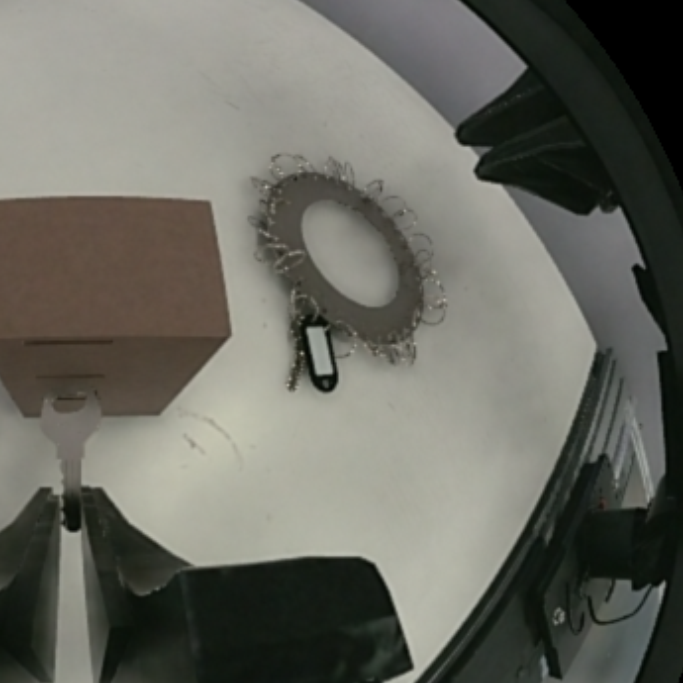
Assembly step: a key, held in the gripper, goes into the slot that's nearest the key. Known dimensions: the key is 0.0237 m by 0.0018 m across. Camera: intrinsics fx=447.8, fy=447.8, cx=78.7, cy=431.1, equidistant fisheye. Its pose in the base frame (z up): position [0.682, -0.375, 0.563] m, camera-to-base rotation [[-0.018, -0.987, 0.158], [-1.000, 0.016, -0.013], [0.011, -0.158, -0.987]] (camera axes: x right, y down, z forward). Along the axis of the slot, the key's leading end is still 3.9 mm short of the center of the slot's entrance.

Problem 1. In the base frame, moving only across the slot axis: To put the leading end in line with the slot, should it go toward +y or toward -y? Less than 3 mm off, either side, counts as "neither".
neither

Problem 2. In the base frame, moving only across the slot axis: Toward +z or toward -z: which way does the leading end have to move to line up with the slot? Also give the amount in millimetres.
Can't tell exactly from this view: probably between 8.0 mm -z and 4.0 mm +z. A closer look or another angle would help.

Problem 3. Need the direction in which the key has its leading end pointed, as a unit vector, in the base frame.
[1.00, 0.00, 0.01]

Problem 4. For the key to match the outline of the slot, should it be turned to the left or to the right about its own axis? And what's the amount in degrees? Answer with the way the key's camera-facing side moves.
27° right

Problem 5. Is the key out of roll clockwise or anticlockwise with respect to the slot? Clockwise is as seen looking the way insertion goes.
anticlockwise

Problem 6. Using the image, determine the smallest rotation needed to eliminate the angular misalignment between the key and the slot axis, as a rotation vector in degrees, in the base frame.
[0, 1, 0]

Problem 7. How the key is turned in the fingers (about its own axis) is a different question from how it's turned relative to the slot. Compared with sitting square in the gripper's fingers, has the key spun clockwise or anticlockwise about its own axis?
anticlockwise

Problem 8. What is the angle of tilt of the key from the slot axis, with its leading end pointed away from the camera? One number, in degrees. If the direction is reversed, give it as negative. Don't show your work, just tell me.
-1

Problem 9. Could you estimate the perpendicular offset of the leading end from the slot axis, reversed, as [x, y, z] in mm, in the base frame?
[0.0, 0.0, -0.2]

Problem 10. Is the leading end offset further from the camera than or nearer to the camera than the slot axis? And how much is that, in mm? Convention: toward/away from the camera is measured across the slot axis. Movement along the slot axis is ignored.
Can't tell exactly from this view: probably between 8.0 mm nearer and 3.0 mm further. I'd look again from closer, or from another side.

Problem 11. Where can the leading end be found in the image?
(69, 386)

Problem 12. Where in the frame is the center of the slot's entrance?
(69, 376)

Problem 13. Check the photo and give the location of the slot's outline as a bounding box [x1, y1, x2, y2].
[33, 374, 105, 378]

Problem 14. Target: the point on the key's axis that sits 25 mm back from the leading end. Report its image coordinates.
(70, 457)

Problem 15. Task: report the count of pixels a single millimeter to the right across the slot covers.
2.8

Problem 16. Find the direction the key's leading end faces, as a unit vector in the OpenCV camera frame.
[-0.01, -0.99, 0.15]

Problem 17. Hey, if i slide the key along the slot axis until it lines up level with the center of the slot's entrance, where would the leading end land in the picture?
(69, 376)

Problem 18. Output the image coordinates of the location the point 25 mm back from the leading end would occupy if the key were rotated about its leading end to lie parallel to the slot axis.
(70, 457)
